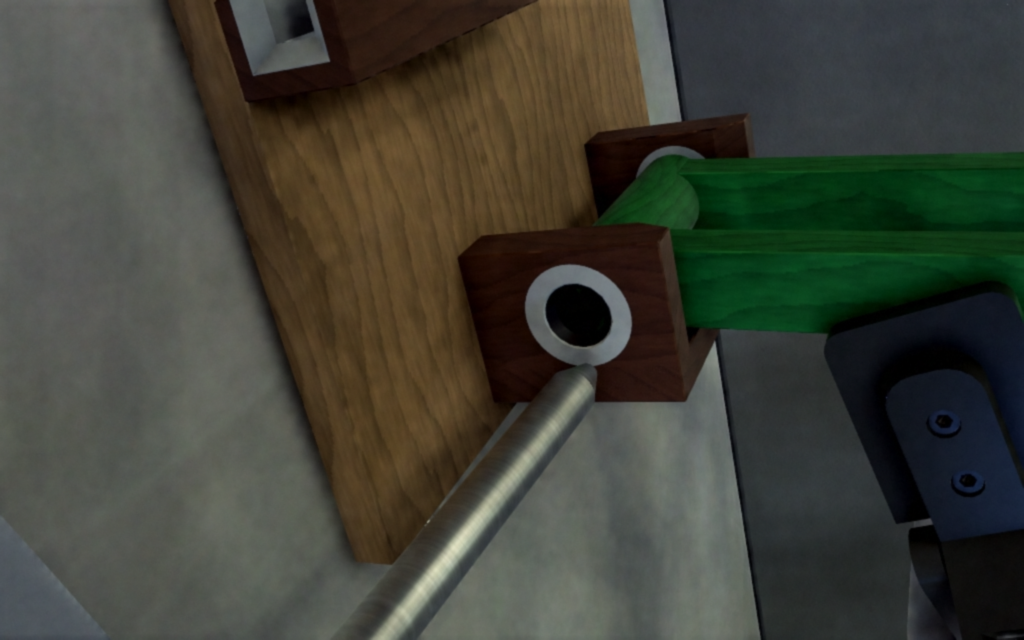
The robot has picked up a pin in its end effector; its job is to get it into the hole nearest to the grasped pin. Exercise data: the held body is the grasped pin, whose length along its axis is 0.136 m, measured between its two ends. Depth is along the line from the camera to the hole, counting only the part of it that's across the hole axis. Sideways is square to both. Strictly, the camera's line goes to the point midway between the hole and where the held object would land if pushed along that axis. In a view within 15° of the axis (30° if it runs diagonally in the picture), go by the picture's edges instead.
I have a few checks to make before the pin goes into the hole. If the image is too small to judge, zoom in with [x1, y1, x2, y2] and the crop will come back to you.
[480, 260, 700, 480]
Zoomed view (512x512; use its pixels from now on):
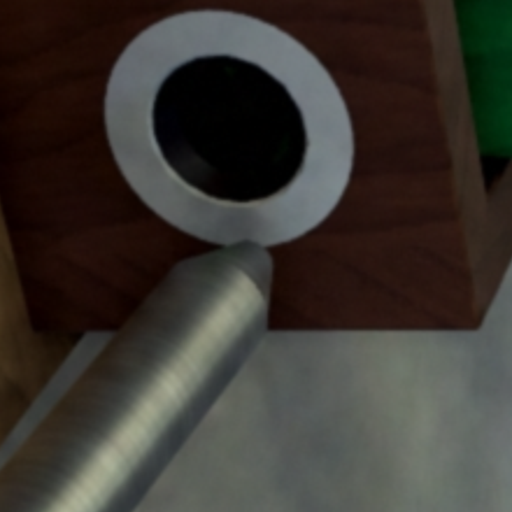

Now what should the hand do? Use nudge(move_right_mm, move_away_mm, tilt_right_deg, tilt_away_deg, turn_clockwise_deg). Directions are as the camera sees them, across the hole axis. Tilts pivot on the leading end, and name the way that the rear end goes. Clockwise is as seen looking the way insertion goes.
nudge(-7.7, -6.6, 3, -3, 0)

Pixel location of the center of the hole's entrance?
(227, 129)

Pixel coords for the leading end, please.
(253, 258)

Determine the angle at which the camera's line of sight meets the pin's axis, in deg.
38°

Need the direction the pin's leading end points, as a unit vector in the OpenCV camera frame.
[0.45, -0.44, 0.78]

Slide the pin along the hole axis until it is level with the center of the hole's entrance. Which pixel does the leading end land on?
(265, 240)

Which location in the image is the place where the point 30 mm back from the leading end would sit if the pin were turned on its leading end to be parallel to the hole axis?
(116, 461)

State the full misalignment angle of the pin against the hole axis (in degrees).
4°
